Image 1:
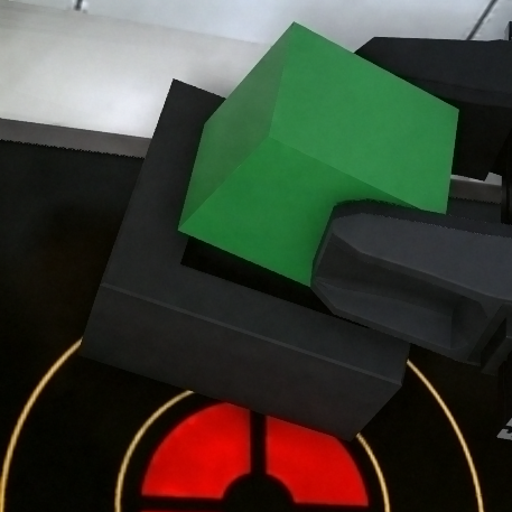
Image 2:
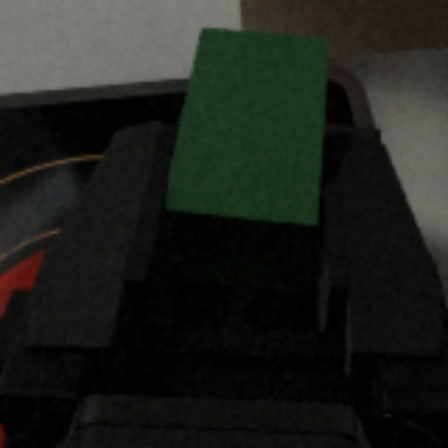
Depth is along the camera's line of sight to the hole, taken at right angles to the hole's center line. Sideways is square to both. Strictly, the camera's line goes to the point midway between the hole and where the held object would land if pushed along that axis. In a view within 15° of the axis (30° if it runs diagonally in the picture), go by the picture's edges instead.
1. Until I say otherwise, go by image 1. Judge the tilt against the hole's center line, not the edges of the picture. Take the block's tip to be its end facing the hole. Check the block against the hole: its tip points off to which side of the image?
Left

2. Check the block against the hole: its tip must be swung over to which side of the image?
Right

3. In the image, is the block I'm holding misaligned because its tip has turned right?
No

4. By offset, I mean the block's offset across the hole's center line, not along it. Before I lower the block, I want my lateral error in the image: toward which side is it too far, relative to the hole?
The left.

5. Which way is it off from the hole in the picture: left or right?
Left

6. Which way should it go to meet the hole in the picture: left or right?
Right

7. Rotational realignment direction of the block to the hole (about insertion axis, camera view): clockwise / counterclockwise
clockwise

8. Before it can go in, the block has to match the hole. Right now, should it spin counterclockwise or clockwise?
clockwise

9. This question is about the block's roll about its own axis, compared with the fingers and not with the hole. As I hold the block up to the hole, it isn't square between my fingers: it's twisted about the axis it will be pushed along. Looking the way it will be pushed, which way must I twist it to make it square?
Counterclockwise

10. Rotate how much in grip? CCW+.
+4°

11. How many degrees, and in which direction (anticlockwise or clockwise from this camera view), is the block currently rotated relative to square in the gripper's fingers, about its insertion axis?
4°, clockwise
